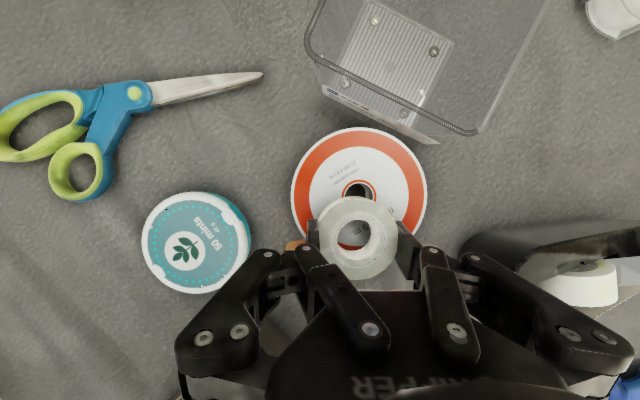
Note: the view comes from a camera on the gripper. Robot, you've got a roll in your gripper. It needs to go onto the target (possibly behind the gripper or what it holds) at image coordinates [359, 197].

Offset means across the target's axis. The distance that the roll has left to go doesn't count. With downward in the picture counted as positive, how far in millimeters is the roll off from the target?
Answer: +24 mm
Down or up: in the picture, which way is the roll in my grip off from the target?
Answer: down
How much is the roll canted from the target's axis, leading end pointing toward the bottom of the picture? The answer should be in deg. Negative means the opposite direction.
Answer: -1
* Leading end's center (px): [354, 231]
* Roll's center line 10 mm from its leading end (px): [357, 235]
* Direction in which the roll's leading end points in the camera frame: [-0.04, -0.11, 0.99]
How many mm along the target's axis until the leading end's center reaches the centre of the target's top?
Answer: Unclear from nearly end-on: probably 0 to 18 mm. A side view would settle it.
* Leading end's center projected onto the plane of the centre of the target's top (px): [353, 230]
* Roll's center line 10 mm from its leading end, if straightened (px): [357, 235]
